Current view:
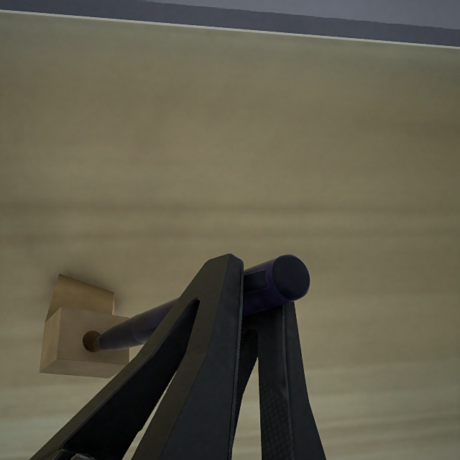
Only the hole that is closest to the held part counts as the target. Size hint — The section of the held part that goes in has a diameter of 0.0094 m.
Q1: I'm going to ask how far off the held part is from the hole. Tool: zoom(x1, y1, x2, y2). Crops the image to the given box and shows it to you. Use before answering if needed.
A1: zoom(60, 300, 160, 400)
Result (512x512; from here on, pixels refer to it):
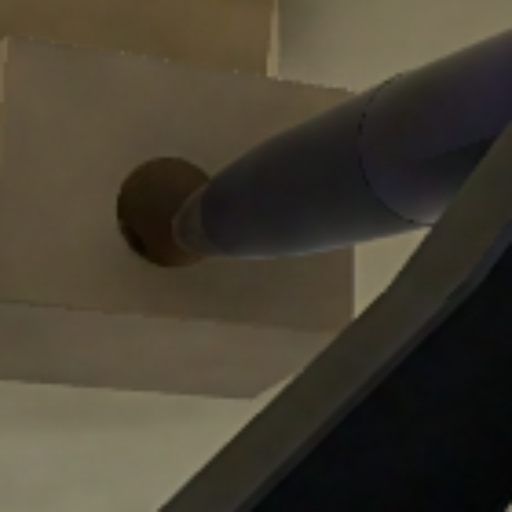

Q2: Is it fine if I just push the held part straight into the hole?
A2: Not yet. Tilt the held part's rear end 10° up in the image, pivoting on its leading end. Shift the held part 2.0 mm left and 1.3 mm up in the image. Then push it straight in.

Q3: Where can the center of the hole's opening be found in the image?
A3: (171, 212)

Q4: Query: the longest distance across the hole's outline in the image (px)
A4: 113 px

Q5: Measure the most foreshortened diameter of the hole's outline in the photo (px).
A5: 105 px

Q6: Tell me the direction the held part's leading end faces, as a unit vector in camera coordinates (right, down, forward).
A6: [-0.60, 0.32, 0.73]

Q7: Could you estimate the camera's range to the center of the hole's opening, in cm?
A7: 23.5 cm

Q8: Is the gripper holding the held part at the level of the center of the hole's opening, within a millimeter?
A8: yes

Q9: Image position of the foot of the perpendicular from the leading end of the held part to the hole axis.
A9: (173, 210)

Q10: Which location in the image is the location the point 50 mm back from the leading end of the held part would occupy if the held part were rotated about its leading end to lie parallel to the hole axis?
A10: (456, 30)

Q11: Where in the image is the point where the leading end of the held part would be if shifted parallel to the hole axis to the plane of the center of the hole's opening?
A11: (189, 230)
